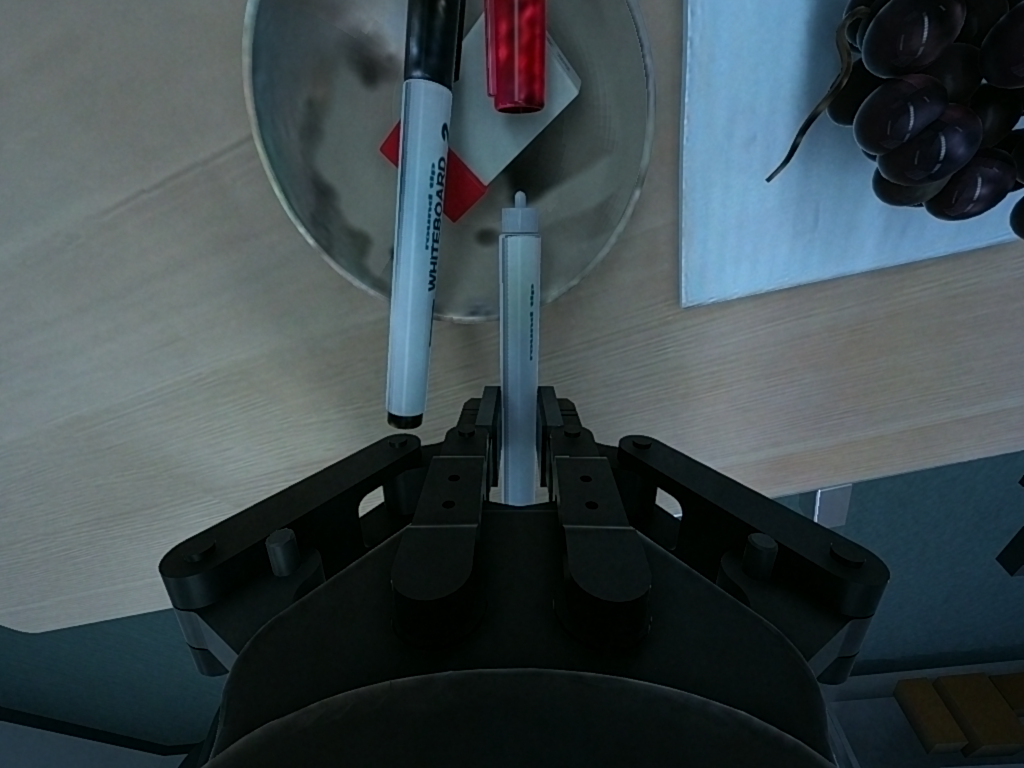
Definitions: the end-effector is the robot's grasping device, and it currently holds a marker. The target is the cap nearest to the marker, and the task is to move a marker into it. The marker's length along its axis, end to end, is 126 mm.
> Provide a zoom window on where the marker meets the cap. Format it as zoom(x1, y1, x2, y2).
zoom(370, 40, 660, 330)
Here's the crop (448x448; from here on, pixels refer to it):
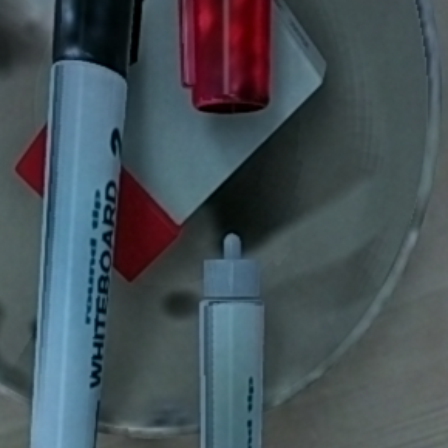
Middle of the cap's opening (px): [230, 108]
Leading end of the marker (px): [232, 233]
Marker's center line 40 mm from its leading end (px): [230, 429]
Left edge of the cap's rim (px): [197, 109]
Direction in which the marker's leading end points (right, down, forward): [0.00, -0.94, -0.35]
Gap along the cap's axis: 21.7 mm
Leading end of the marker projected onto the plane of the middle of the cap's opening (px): [231, 106]
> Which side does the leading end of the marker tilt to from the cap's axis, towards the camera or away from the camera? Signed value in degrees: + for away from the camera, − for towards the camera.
+5.2
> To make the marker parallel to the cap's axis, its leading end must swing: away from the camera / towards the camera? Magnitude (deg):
Towards, 5.2°
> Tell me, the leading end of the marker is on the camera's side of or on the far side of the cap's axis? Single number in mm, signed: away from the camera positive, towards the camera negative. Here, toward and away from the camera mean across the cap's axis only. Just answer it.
-2.2
